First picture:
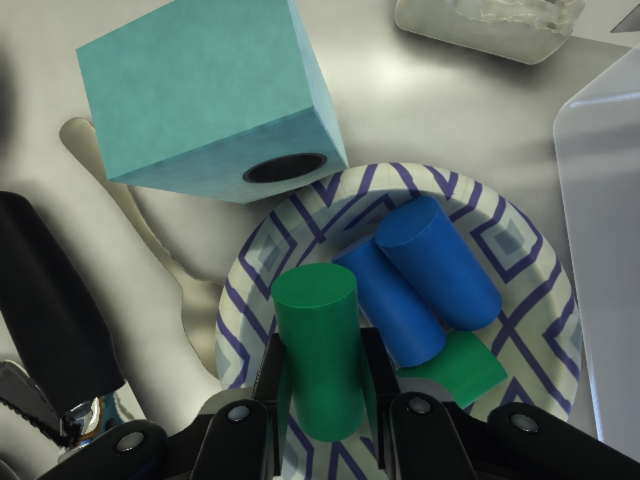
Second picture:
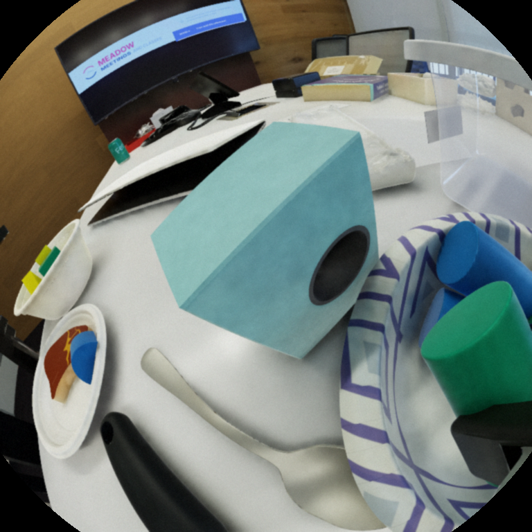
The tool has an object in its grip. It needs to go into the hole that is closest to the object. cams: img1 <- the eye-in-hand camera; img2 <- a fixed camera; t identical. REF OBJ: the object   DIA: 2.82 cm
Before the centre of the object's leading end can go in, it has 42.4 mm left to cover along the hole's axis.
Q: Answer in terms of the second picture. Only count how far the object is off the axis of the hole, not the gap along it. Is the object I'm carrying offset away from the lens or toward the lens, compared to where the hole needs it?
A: It's offset toward the lens.
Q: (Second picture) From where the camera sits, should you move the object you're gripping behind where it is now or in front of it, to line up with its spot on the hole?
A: Behind
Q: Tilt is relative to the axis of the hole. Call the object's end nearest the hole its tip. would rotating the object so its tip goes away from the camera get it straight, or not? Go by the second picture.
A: yes
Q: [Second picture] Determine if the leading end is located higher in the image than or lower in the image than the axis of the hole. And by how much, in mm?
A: higher, 9.1 mm
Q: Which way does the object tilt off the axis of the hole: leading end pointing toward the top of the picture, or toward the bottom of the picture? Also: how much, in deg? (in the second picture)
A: up, 18°
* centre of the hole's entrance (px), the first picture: [285, 169]
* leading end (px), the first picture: [313, 281]
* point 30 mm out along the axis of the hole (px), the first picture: [304, 245]
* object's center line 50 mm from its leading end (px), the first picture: [328, 392]
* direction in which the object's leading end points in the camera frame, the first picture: [-0.11, -0.92, -0.37]
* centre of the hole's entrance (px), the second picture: [342, 267]
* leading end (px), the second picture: [464, 317]
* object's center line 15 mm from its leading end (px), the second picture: [487, 362]
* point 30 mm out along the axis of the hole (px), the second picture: [411, 318]
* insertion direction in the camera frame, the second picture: [-0.56, -0.51, 0.65]
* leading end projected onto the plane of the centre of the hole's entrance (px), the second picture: [342, 234]
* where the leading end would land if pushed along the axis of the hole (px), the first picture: [282, 157]
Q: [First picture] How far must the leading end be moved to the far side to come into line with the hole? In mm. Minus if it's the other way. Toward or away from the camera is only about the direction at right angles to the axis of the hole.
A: 15.7
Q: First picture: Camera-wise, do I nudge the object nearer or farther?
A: farther
